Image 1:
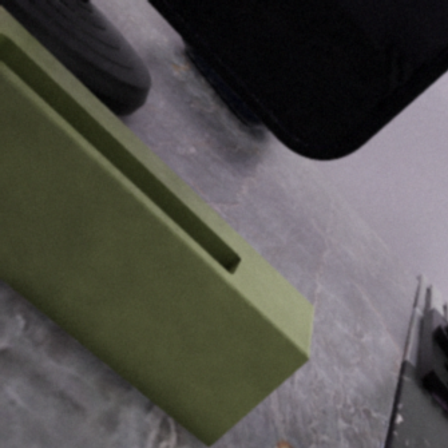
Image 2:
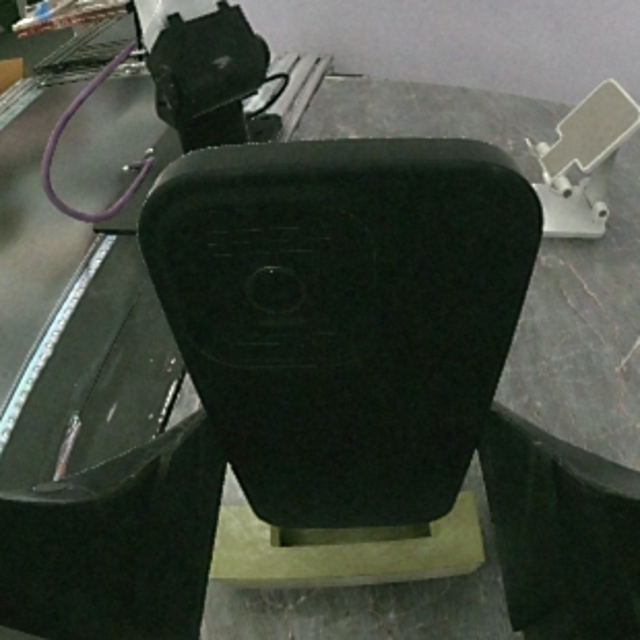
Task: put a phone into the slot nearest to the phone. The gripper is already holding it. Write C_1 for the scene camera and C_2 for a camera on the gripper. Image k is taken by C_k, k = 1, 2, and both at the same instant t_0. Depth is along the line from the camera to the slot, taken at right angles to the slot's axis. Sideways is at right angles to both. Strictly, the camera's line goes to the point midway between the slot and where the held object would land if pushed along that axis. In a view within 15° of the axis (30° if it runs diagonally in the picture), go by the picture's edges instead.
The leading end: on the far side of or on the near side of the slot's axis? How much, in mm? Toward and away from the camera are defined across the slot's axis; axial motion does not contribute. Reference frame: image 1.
Far side, 3 mm
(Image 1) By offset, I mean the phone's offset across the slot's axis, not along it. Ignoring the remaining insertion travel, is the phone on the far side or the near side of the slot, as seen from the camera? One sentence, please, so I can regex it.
It is on the far side.
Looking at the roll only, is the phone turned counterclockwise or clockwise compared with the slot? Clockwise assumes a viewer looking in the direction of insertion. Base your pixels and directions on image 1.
Clockwise
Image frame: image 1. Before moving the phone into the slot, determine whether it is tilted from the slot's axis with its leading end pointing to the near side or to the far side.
Far side
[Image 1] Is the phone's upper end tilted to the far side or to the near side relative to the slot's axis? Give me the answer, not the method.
Near side
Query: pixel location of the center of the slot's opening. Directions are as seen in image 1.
(121, 157)
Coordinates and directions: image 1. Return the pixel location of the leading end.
(218, 69)
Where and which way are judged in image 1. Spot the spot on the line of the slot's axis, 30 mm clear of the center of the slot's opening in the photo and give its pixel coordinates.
(206, 77)
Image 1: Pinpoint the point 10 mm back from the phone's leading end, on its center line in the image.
(245, 42)
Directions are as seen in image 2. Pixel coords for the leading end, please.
(354, 515)
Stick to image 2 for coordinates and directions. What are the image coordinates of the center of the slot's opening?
(354, 527)
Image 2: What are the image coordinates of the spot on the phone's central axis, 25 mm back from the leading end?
(352, 490)
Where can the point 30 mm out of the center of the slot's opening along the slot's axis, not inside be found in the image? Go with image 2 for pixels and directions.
(353, 511)
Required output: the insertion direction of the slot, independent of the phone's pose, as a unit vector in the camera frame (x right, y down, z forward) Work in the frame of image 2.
[0.02, 0.59, 0.81]
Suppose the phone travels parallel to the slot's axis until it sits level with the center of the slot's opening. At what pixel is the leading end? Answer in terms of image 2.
(355, 533)
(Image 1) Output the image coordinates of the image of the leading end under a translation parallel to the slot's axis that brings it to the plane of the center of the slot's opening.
(125, 156)
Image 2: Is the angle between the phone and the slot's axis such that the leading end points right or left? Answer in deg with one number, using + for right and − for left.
0
